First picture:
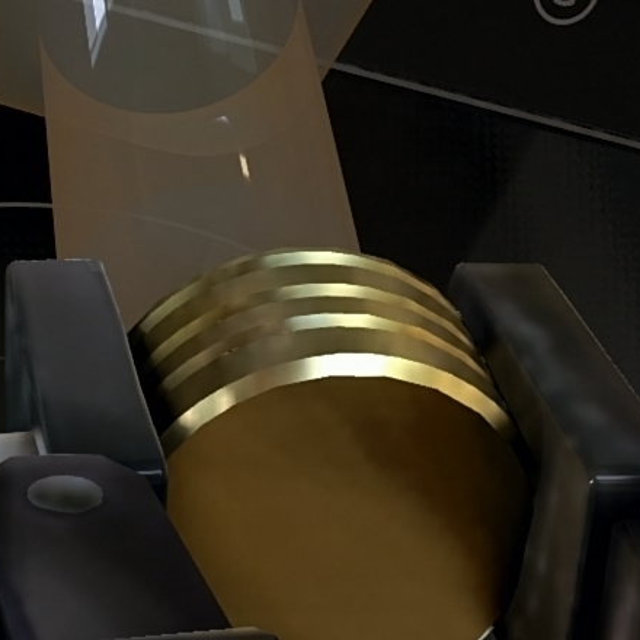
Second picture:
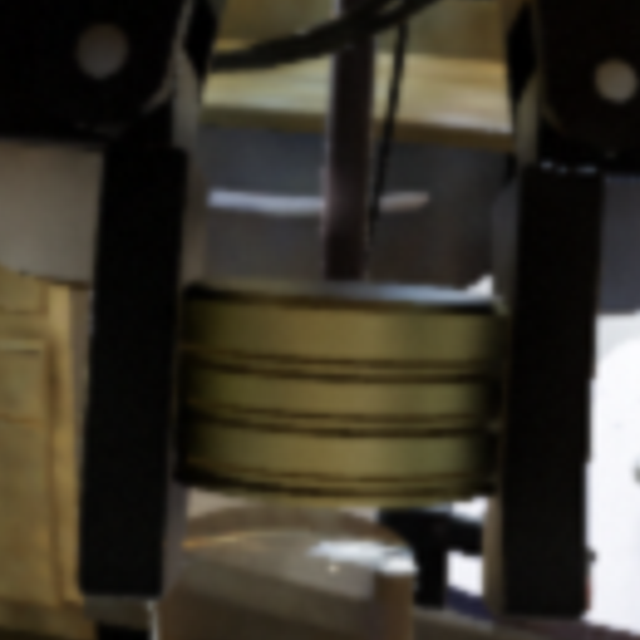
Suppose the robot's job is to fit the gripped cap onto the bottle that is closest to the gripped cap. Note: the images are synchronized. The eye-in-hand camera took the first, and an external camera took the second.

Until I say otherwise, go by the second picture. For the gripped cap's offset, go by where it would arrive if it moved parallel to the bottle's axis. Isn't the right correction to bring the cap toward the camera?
No
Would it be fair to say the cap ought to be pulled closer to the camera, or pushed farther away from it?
pushed
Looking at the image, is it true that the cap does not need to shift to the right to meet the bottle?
Yes
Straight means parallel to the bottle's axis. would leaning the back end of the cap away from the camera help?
no
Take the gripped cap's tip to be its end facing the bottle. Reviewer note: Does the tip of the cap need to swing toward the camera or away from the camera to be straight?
The tip needs to swing 14° away from the camera.
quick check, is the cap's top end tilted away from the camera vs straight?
yes
